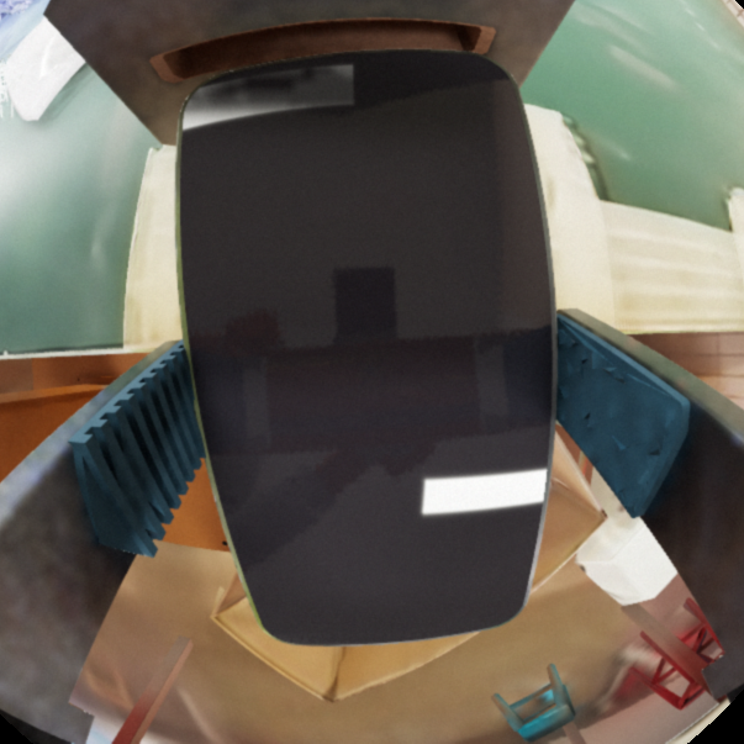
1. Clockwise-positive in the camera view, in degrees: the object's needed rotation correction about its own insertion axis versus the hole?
2°
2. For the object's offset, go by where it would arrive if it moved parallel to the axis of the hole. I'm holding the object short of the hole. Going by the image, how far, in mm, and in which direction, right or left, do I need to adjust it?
5.8 mm, left
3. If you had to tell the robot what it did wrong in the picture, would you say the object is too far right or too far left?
I'd say it's too far right.
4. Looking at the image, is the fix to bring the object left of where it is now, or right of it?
The fix is to bring it left.
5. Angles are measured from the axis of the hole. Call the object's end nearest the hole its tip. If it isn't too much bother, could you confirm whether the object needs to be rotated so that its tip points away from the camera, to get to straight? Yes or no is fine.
Yes
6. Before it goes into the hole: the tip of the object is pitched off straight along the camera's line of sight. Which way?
Toward the lens
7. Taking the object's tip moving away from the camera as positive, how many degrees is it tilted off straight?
-8°
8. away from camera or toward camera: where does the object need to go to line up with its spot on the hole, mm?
toward camera, 1.2 mm
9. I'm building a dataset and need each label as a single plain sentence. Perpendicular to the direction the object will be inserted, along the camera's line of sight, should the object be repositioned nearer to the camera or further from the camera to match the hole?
It should be repositioned nearer to the camera.
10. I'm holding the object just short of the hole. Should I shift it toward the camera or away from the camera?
I should shift it toward the camera.
